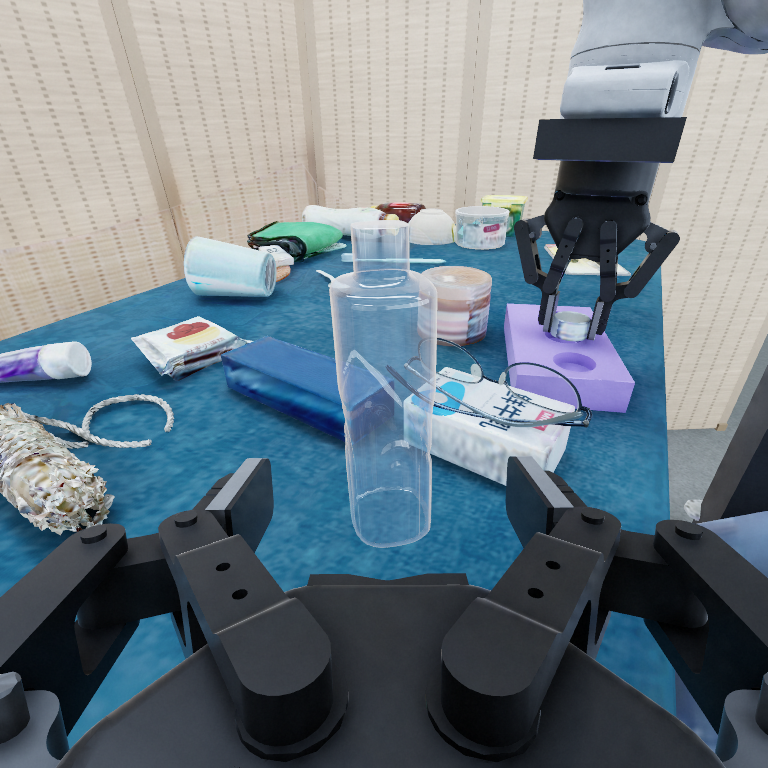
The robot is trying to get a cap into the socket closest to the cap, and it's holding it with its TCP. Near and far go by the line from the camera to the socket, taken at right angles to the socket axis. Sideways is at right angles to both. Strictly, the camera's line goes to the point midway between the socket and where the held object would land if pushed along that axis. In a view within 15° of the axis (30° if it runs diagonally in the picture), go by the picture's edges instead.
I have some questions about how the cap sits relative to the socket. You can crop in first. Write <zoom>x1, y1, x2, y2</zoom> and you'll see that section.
<zoom>510, 290, 610, 390</zoom>
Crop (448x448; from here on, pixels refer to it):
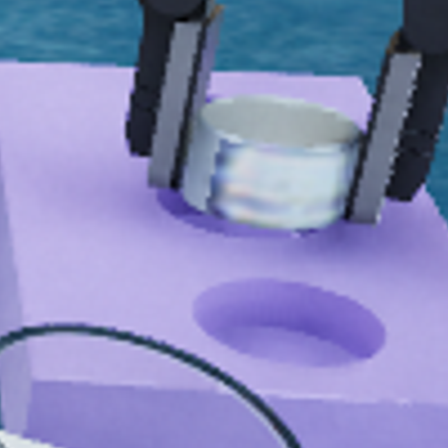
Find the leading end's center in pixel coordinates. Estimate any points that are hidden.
(262, 199)
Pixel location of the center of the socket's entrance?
(241, 203)
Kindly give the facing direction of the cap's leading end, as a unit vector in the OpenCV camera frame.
[0.00, 0.88, 0.48]
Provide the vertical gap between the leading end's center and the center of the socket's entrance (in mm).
4
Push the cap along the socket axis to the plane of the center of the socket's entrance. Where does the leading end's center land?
(259, 214)
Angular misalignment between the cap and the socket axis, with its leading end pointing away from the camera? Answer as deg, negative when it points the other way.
-2
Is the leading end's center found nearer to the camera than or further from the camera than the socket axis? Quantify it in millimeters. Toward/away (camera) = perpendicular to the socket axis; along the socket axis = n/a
Unclear from this view: somewhere between 11 mm nearer and 0 mm. A closer look or another angle would help.
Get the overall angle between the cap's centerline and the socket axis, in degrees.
2
